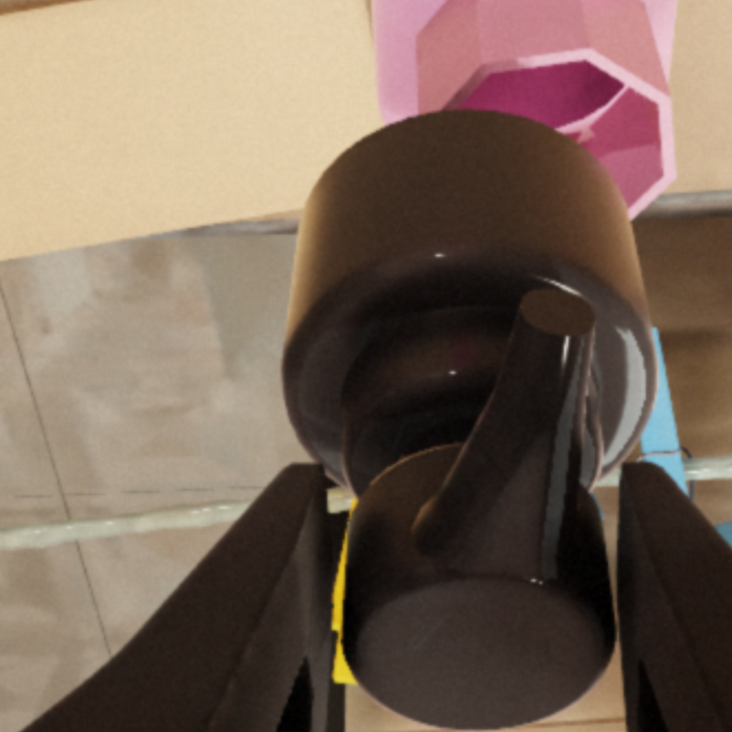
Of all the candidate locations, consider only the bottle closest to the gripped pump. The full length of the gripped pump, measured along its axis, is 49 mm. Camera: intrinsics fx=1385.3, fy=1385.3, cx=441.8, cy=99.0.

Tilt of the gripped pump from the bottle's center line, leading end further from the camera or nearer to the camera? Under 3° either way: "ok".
Further
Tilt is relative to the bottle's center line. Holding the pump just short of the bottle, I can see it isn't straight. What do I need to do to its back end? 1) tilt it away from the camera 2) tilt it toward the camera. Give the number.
1
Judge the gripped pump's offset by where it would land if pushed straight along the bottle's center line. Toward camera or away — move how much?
2 mm toward the camera.
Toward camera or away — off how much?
2 mm away from the camera.
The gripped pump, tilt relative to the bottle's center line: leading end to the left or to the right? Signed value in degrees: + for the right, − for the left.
1
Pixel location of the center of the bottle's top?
(549, 156)
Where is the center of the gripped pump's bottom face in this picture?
(464, 248)
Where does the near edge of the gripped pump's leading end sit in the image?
(447, 109)
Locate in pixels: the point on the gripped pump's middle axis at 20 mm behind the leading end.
(469, 383)
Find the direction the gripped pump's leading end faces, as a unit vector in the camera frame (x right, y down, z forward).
[-0.01, -0.54, 0.84]
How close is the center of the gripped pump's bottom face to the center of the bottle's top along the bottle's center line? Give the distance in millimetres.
12 mm
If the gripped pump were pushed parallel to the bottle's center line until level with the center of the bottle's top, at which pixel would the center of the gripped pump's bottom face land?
(460, 178)
